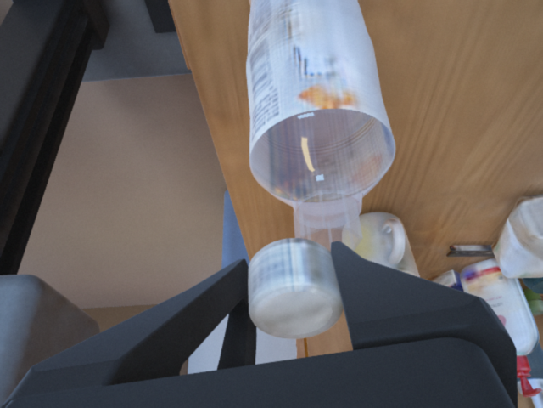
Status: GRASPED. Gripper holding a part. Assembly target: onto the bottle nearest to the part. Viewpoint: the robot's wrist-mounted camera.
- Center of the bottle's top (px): (328, 243)
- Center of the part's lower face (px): (292, 265)
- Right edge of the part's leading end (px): (332, 261)
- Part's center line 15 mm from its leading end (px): (295, 302)
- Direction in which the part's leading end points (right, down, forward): [-0.03, -0.63, 0.77]
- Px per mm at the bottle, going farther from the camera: 1.3
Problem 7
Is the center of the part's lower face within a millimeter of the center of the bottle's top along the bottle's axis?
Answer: No
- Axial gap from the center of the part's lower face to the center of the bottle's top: 1.06 cm
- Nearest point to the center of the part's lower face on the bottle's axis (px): (332, 270)
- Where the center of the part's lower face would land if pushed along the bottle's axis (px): (290, 238)
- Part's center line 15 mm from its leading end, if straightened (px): (295, 309)
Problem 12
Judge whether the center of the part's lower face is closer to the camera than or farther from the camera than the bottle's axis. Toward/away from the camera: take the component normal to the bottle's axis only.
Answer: Closer
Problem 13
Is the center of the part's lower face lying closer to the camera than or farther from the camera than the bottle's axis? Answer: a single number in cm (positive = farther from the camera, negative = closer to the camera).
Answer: -0.64
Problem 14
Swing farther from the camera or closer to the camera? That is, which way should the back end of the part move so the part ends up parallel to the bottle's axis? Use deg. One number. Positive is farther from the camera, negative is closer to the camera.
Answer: 17
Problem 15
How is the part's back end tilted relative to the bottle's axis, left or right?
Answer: Right
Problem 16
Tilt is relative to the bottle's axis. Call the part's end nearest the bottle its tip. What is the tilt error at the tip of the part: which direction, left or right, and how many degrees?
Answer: Left, 2°
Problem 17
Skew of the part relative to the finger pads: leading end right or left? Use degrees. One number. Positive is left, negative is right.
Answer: 2
